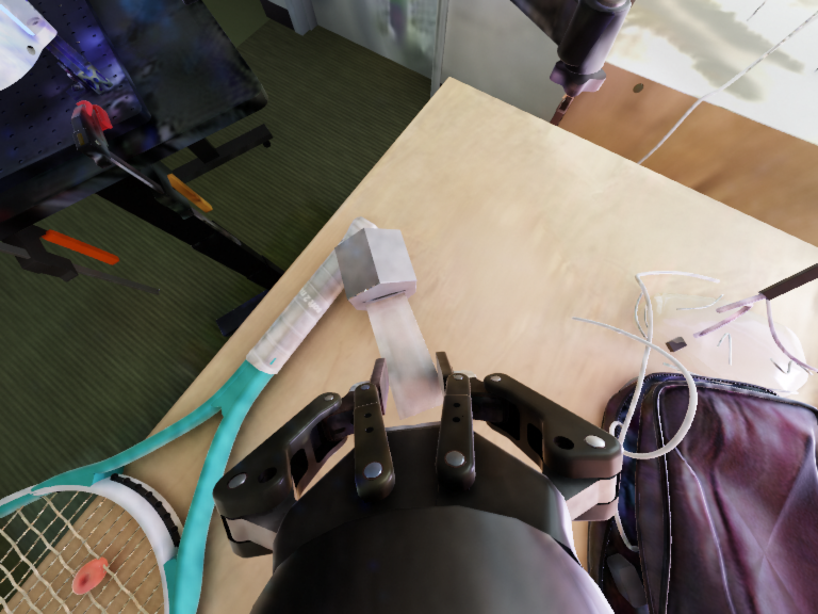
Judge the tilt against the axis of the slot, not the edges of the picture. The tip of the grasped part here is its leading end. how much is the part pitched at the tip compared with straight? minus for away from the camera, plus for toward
-14.6°
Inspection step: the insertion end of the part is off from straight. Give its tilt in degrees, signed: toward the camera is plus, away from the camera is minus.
-14.6°
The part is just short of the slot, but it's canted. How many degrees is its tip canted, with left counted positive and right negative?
+2.8°
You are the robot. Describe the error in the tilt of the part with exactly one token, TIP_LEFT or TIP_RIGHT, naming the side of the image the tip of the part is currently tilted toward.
TIP_LEFT
